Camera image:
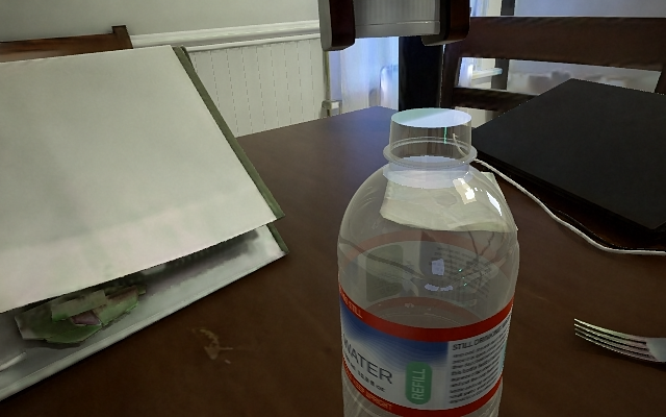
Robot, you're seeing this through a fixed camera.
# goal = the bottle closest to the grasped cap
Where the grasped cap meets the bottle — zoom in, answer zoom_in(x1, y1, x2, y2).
zoom_in(250, 0, 530, 280)
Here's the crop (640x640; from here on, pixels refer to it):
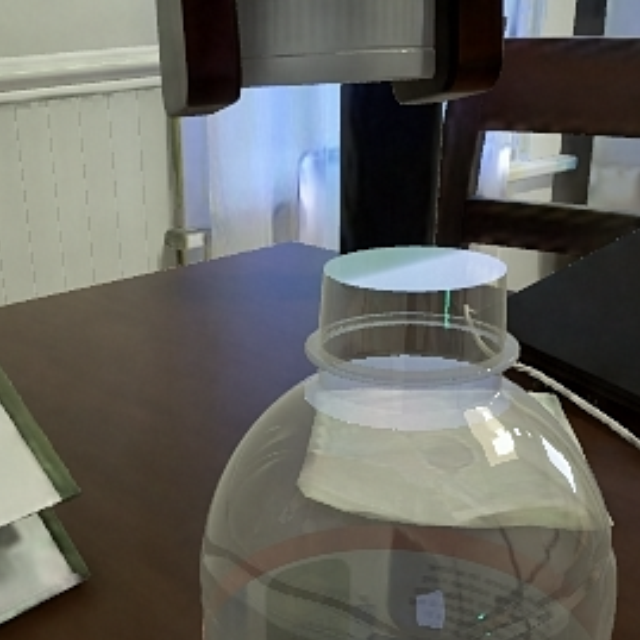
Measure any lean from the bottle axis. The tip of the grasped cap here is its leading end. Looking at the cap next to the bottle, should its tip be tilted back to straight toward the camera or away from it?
Its tip should be tilted back away from the camera.
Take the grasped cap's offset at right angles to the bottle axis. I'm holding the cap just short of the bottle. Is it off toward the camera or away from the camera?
It's off away from the camera.
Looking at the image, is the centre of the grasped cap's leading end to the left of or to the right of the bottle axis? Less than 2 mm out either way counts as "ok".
left
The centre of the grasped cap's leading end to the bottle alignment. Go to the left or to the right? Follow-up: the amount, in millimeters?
right, 12.7 mm
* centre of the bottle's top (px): [413, 267]
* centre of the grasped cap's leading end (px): [322, 83]
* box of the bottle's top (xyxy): [322, 246, 507, 291]
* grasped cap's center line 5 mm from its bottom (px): [321, 41]
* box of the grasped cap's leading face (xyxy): [212, 77, 434, 88]
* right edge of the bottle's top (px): [507, 266]
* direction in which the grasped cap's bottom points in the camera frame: [0.05, 0.93, 0.36]
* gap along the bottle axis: 23.8 mm
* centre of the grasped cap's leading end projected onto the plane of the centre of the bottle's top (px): [320, 262]
